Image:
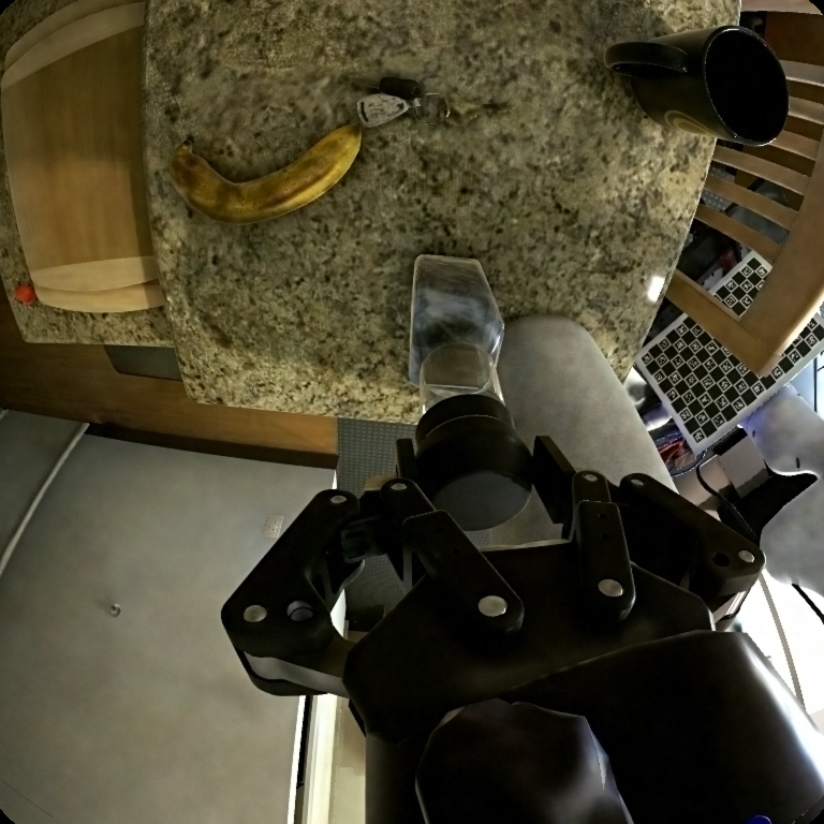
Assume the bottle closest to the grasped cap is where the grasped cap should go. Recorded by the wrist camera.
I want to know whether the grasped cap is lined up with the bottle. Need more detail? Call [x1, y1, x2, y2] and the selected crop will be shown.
[350, 350, 540, 540]
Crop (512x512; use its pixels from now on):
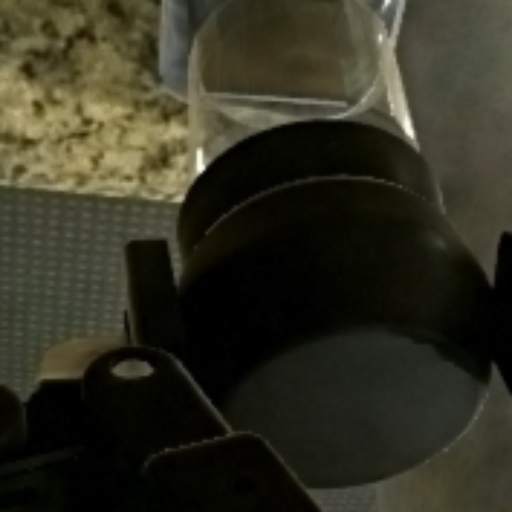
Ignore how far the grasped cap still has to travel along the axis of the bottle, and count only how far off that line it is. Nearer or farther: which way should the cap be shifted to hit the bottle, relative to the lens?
Farther
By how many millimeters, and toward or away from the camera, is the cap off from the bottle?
2.1 mm toward the camera.
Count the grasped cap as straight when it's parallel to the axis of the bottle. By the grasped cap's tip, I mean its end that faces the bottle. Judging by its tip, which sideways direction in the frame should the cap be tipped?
Right
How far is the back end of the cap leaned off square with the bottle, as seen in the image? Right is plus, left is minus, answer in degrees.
3.6°
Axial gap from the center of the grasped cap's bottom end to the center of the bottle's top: 11.1 mm
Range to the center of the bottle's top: 19.9 cm
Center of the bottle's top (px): (307, 191)
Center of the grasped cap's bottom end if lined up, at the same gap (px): (312, 234)
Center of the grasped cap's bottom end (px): (310, 225)
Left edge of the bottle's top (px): (192, 205)
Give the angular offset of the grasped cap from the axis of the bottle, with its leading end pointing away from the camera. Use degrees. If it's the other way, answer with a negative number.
1.3
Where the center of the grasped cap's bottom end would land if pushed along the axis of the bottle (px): (305, 183)
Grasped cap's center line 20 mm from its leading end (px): (327, 308)
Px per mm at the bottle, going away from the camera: 3.9
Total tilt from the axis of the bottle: 3.8 deg
